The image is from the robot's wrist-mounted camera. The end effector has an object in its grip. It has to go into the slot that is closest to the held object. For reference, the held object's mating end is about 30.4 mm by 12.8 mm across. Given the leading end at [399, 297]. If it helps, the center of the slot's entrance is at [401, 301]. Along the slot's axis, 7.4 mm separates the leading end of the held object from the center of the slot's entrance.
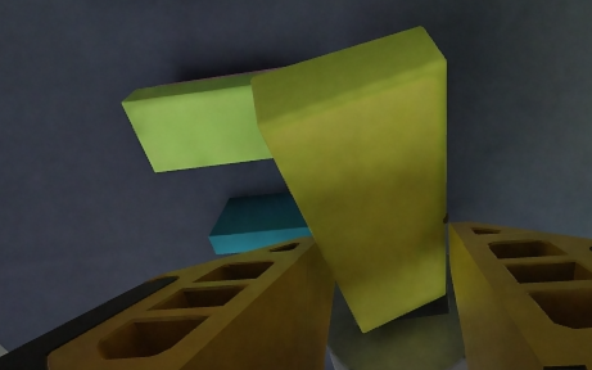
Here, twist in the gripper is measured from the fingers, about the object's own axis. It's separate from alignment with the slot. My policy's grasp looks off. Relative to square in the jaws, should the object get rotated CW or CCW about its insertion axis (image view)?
CW

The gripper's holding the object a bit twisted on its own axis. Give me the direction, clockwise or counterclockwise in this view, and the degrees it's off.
Counterclockwise, 19.7°

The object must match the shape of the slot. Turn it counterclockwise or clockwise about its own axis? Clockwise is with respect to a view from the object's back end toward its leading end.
clockwise

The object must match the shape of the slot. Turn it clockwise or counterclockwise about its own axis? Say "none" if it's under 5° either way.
clockwise

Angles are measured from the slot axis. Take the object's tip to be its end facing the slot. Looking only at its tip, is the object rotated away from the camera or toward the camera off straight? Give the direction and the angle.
Away from the camera, 18.9°

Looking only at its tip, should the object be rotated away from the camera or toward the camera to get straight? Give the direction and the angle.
Toward the camera, 18.9°

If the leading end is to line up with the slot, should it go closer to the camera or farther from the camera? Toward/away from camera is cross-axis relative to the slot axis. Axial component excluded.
farther

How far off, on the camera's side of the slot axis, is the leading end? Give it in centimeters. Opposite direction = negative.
0.44

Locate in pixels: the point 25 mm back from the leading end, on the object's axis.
[392, 264]

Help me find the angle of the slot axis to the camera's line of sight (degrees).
39.5

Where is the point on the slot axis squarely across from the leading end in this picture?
[399, 287]

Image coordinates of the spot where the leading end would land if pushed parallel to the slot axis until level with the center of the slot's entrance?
[402, 312]
